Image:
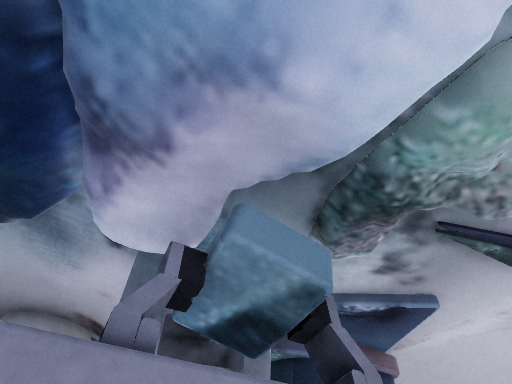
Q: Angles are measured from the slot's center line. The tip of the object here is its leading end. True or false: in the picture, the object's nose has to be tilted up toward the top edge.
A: True
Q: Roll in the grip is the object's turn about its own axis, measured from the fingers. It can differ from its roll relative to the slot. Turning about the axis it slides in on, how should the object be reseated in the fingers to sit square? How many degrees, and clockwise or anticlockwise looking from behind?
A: 13 degrees anticlockwise
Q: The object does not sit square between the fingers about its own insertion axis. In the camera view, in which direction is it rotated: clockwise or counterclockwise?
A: Clockwise
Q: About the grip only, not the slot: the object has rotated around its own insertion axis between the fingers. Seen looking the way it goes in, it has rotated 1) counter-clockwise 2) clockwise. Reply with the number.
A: 2
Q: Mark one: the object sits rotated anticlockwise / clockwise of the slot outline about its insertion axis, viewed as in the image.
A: clockwise
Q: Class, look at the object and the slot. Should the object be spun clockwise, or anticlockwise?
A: anticlockwise
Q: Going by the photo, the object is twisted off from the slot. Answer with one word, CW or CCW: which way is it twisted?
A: CW
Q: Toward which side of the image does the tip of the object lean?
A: Left
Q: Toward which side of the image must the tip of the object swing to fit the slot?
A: Right
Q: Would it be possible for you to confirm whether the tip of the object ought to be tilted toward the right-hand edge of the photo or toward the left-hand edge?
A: It ought to be tilted toward the right-hand edge.
